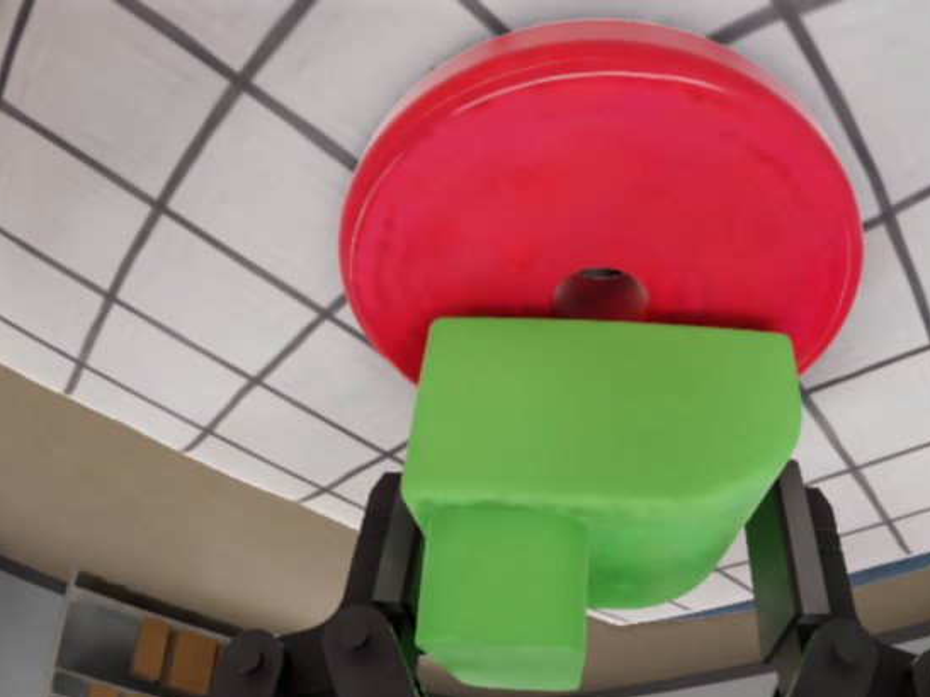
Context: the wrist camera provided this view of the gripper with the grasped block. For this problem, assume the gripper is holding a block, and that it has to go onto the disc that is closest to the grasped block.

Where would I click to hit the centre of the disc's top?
[600, 305]
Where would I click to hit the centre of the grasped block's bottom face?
[604, 416]
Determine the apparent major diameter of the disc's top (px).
521
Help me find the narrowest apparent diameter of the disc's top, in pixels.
383
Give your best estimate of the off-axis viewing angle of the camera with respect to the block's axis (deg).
59
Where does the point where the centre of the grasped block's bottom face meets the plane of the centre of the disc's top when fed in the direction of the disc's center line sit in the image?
[604, 403]
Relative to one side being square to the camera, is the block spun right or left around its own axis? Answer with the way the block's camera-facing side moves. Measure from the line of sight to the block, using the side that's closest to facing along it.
right
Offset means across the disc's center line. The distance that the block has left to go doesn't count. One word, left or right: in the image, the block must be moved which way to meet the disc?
left
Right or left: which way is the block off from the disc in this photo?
It's off to the right.
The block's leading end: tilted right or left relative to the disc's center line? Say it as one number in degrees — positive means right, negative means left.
1
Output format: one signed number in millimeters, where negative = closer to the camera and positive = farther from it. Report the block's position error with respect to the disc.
30.2
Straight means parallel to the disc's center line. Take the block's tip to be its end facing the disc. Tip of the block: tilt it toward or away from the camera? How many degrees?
Away, 4°
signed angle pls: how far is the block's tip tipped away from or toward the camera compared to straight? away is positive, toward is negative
-4°
